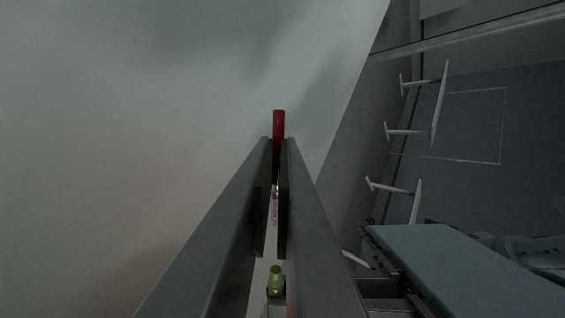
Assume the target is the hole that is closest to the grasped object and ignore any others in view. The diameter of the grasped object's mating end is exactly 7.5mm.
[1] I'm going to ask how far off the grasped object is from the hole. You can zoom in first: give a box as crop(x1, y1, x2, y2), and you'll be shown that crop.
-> crop(220, 170, 340, 290)
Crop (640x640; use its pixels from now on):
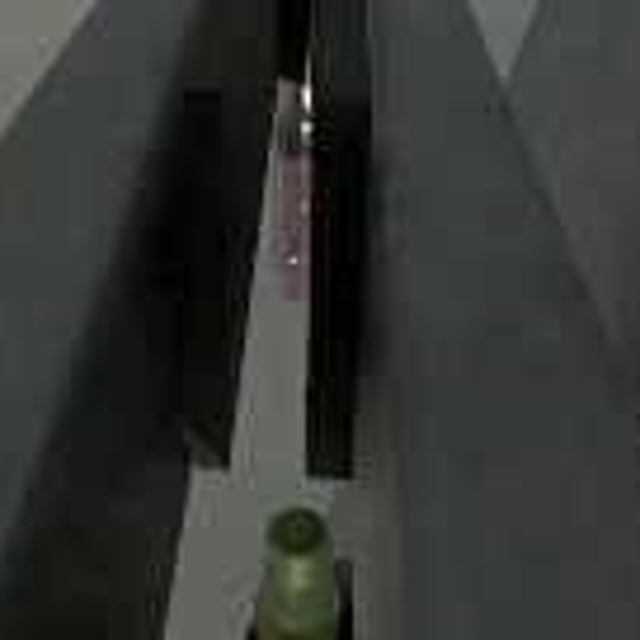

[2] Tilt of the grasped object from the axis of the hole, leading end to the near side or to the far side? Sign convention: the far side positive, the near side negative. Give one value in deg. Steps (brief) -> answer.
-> If it were straight, the grasped object would be seen about 59° from end-on
It's seen about 50° from end-on
Its tail end leans 59 - 50 = 9° to the near side, so its leading end points to the far side
Final answer: 9

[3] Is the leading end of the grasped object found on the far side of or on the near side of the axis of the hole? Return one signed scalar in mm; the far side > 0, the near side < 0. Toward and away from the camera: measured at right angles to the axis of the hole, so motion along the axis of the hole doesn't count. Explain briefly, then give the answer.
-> Leading end at x=301, y=288, hole at x=297, y=531
Gap along the axis ≈ 32.4 mm
Pushed straight in, it lands at x=298, y=521
Its miss has a component of 10.1 px to the far side
Scale that way ≈ 6.43 px/mm
Offset = 10.1 / 6.43 = 1.6 mm
Final answer: 1.6
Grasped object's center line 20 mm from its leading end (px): x=304, y=143
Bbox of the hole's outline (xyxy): [269, 509, 326, 555]
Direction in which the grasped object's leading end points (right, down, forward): [-0.03, 0.95, 0.31]
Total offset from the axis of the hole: 1.6 mm
